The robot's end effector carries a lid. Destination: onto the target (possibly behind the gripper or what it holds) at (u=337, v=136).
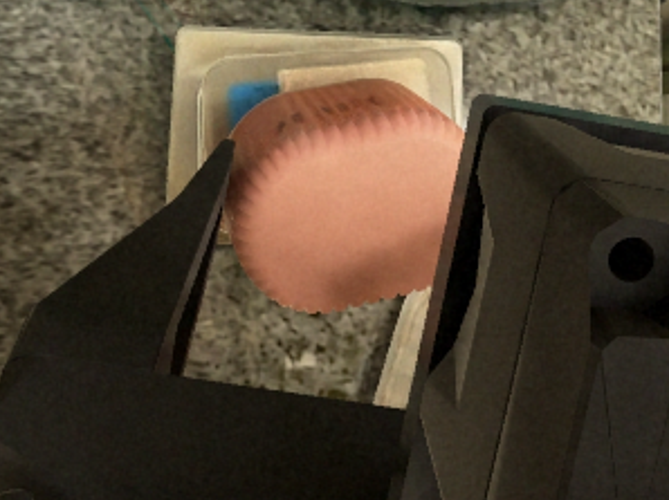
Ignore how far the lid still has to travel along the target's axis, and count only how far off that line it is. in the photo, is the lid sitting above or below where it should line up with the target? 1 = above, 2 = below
2
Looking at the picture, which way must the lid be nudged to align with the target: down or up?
Up
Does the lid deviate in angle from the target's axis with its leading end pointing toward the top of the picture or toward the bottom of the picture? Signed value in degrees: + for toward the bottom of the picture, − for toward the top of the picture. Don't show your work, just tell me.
-9
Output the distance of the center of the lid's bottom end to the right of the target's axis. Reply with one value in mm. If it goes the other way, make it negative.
-2.0
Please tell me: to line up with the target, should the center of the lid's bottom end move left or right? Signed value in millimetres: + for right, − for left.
2.0
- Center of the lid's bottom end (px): x=333, y=167
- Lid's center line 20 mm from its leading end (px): x=351, y=186
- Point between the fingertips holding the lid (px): x=357, y=179
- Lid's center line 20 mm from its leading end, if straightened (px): x=350, y=174
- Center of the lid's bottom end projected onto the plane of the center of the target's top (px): x=330, y=165
